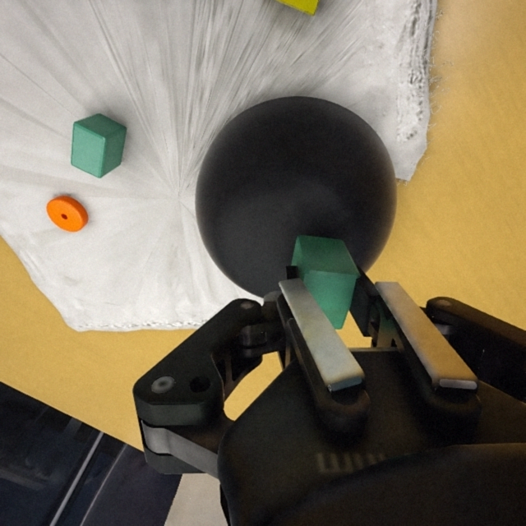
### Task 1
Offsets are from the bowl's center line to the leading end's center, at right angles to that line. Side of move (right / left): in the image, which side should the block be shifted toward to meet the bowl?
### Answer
Left
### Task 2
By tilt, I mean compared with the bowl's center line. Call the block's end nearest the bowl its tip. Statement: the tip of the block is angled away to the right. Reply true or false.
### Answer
false
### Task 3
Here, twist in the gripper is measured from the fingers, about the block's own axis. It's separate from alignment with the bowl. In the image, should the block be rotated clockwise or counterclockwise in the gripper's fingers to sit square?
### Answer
counterclockwise
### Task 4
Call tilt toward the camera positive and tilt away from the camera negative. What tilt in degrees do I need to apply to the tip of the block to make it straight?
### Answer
+7°
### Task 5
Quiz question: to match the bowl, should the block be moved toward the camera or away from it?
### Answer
Away from it
